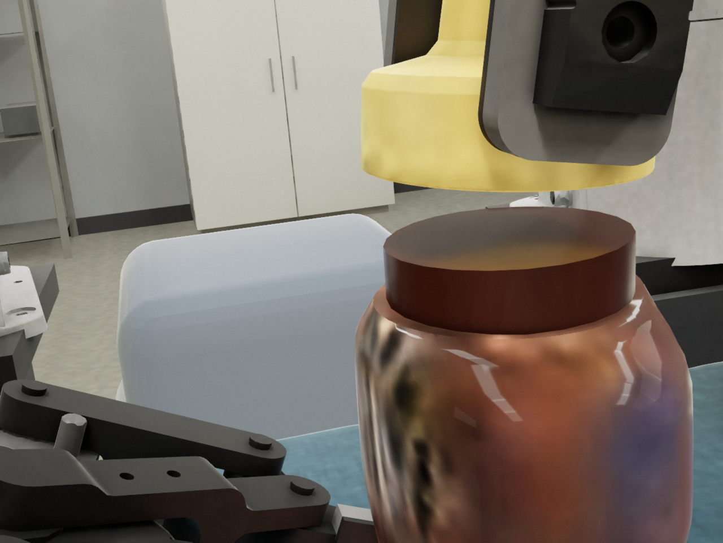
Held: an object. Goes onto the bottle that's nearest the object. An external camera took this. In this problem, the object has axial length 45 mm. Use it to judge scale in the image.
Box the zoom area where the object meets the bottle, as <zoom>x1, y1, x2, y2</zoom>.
<zoom>283, 0, 723, 440</zoom>
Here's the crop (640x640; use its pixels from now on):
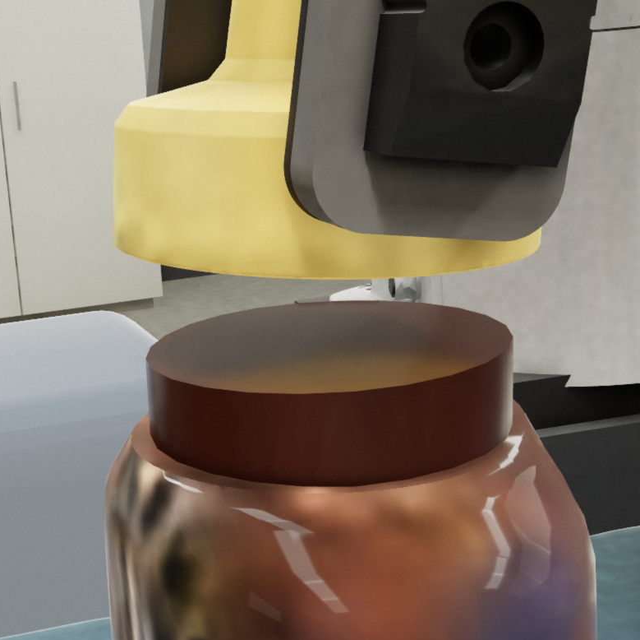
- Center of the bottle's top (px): [323, 339]
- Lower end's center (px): [321, 245]
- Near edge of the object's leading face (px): [323, 286]
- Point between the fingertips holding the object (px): [319, 140]
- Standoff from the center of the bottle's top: 9.6 mm
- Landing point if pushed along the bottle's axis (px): [326, 338]
